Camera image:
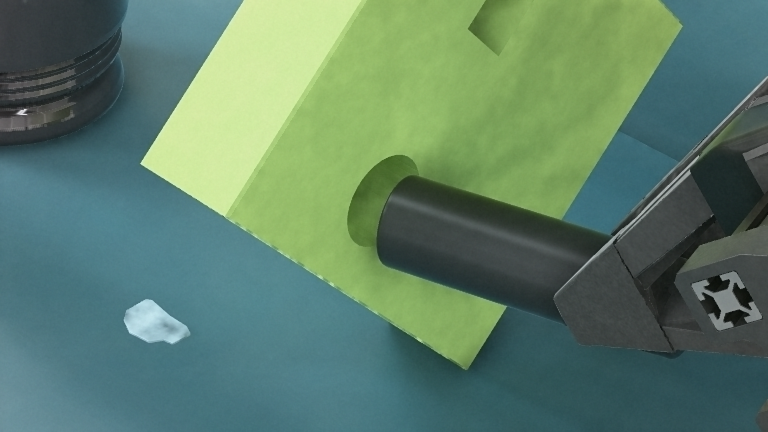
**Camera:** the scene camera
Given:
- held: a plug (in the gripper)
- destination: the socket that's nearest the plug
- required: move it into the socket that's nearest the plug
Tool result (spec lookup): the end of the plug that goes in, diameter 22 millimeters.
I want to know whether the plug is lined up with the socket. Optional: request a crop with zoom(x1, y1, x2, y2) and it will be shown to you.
zoom(260, 70, 590, 400)
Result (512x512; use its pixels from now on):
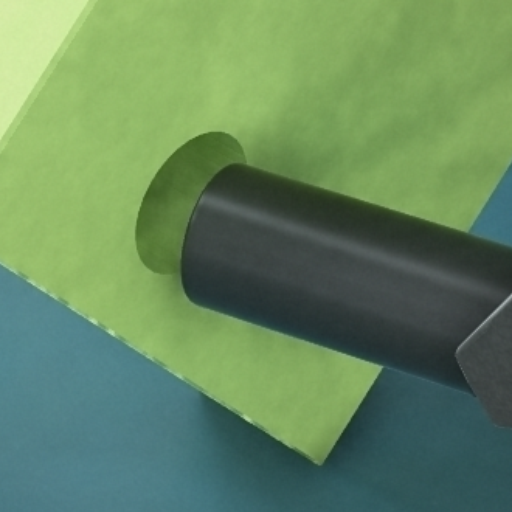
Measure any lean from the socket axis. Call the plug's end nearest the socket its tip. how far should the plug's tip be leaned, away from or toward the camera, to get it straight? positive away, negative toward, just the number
+10°
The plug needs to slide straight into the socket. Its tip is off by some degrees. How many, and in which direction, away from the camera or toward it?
10 degrees, toward the camera.
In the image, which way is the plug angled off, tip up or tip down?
Tip down
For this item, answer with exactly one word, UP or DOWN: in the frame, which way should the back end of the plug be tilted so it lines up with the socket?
DOWN
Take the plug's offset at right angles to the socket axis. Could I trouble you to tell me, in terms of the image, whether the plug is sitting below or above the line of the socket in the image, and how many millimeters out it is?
Below, 2.0 mm
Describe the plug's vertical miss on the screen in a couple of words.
Too far down
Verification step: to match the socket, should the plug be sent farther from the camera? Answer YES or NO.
NO
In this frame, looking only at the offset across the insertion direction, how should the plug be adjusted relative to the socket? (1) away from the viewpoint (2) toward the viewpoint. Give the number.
2
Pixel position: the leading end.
(214, 232)
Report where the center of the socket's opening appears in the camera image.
(191, 203)
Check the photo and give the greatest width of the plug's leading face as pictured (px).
150 px
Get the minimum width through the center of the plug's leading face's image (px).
61 px
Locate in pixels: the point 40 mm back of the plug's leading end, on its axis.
(458, 310)
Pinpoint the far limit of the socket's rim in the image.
(229, 226)
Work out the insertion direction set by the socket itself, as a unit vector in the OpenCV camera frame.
[-0.71, -0.42, 0.57]
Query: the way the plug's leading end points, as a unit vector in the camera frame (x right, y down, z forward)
[-0.87, -0.28, 0.41]
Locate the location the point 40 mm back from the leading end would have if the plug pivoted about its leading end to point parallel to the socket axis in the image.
(416, 352)
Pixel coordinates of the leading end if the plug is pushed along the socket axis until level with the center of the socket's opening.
(189, 217)
